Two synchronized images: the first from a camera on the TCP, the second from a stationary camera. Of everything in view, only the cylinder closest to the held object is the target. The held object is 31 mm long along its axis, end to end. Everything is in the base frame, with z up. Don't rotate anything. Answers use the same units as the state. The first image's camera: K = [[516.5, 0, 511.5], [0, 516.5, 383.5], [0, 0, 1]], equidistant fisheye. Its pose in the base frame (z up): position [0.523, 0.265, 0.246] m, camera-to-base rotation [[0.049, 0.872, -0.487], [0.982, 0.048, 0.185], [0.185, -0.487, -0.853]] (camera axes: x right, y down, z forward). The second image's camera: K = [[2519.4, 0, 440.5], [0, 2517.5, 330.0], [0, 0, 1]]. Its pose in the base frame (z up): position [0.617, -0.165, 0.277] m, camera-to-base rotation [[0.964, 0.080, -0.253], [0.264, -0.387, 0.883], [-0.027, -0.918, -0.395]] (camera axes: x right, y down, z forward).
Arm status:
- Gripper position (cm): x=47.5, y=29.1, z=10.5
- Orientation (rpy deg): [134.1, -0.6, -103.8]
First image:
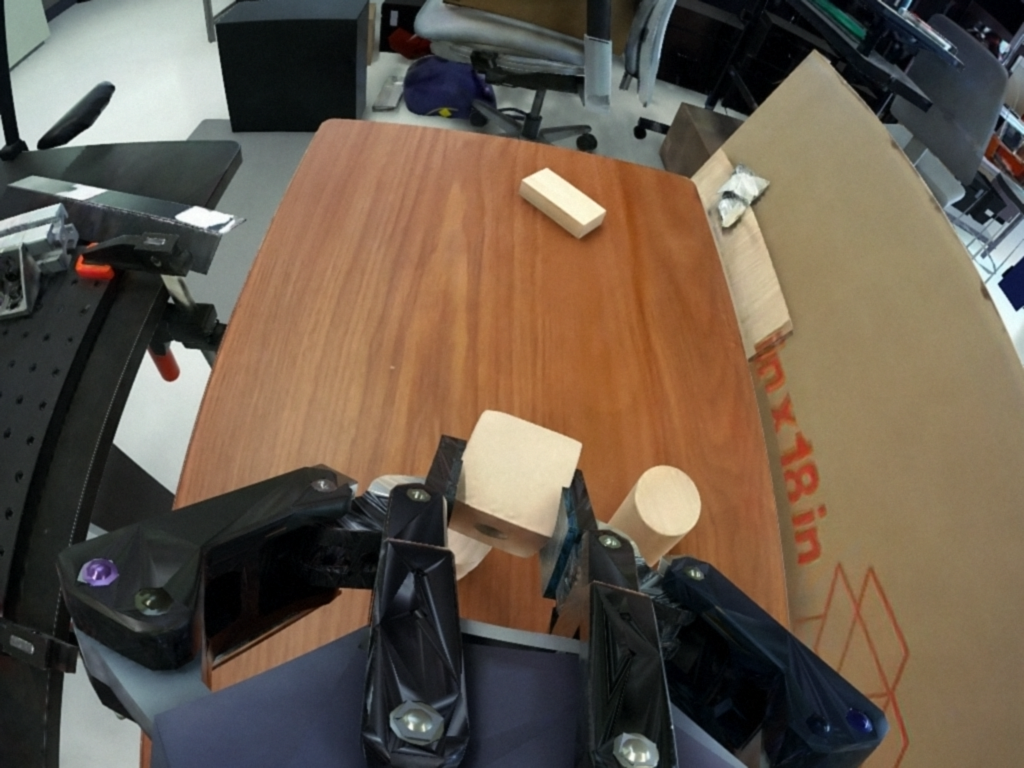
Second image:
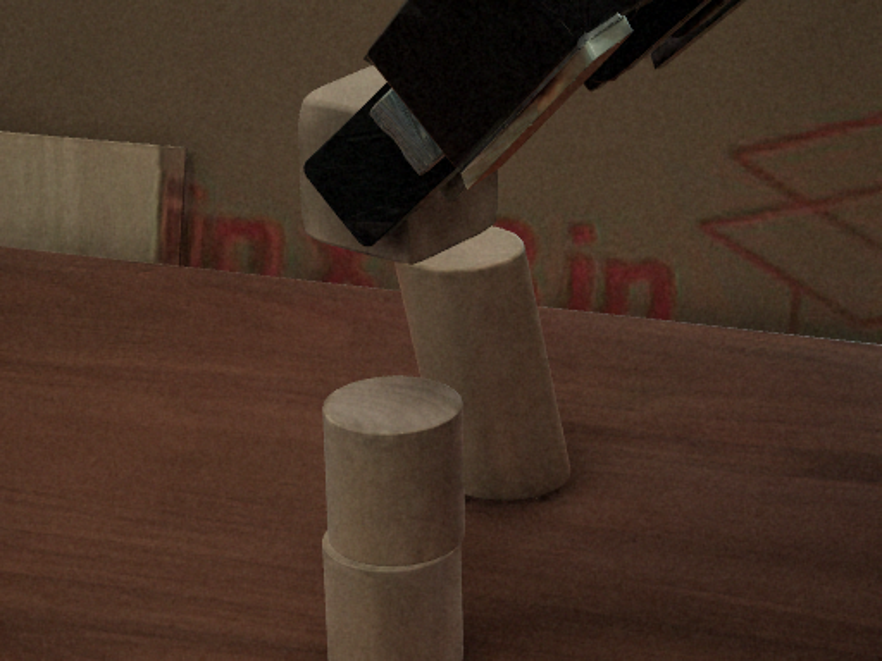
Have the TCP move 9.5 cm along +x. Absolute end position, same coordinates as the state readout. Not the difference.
x=57.0, y=29.1, z=10.5

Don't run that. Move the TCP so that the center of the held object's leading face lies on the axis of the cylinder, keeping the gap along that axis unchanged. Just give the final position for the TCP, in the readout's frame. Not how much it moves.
x=47.5, y=28.2, z=10.5
